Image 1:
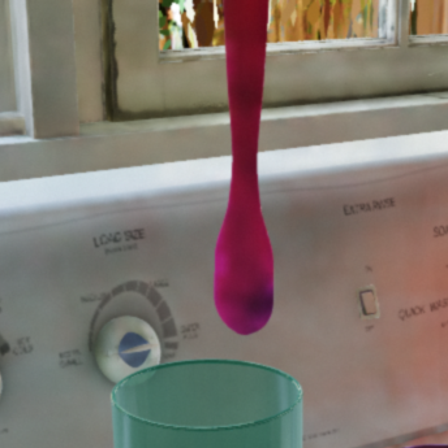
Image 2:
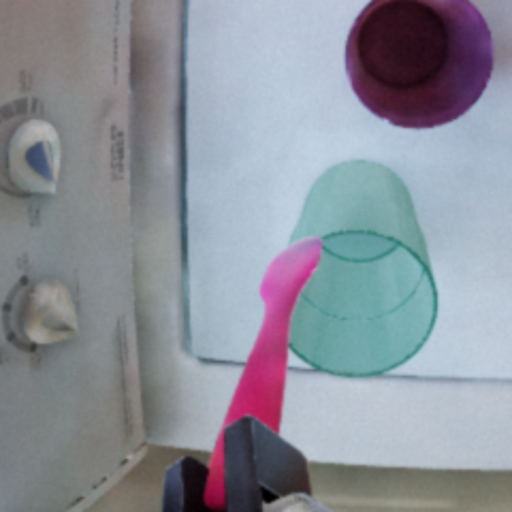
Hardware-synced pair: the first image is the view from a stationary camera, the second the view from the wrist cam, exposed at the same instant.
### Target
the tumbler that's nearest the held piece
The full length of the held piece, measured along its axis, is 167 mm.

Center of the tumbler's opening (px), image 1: (207, 391)
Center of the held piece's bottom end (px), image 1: (243, 333)
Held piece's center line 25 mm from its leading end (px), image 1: (243, 278)
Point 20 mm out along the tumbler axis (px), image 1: (206, 345)
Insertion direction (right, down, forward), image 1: [0.01, 0.94, 0.34]
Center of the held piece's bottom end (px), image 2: (296, 244)
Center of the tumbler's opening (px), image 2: (354, 307)
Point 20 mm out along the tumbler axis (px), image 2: (353, 326)
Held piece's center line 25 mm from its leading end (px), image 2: (291, 266)
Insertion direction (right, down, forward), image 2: [0.01, -0.22, 0.98]
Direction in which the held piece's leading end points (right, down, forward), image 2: [0.00, -0.21, 0.98]
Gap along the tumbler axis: 11.4 mm
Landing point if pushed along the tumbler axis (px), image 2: (299, 235)
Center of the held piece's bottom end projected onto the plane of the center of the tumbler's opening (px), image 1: (243, 358)
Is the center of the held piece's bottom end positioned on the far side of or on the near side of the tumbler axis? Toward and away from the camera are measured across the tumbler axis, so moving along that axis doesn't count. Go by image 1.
Far side
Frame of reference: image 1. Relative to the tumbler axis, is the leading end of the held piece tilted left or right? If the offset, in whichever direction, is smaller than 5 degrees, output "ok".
ok
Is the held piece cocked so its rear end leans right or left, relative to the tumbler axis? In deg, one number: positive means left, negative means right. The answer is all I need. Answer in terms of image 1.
-1
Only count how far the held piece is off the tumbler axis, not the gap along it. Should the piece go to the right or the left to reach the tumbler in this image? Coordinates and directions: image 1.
The left
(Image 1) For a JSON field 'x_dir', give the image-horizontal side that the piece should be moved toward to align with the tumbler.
left
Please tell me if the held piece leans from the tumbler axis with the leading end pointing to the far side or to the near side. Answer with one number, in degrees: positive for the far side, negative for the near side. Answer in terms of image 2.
0
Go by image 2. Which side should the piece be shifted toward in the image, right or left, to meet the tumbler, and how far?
Right, 30.1 mm
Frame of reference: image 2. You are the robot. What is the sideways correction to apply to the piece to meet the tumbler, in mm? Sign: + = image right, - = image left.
+30.1 mm
